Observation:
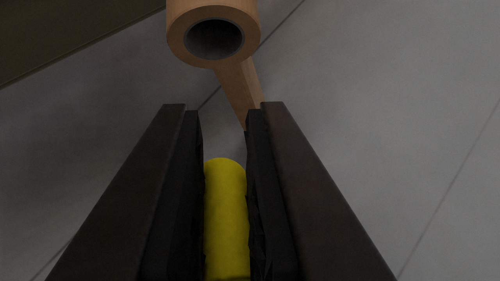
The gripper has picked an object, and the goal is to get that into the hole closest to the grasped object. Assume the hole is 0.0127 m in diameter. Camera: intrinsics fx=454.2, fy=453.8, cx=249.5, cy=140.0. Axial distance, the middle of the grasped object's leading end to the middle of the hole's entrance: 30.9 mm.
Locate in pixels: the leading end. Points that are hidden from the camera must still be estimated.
(218, 161)
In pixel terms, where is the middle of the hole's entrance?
(214, 39)
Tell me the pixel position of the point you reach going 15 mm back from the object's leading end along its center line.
(225, 235)
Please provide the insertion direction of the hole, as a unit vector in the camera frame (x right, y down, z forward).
[-0.09, -0.87, 0.49]
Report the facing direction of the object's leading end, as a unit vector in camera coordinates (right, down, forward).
[-0.12, -0.84, 0.53]
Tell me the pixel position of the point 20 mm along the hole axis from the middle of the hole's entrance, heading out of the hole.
(219, 114)
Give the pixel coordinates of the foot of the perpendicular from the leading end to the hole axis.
(223, 162)
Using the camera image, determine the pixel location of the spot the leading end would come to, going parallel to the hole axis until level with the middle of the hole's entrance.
(209, 39)
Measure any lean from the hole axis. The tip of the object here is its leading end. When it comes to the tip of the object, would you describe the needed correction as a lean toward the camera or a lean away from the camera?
Toward
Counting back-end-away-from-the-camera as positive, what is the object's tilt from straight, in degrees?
-3 degrees
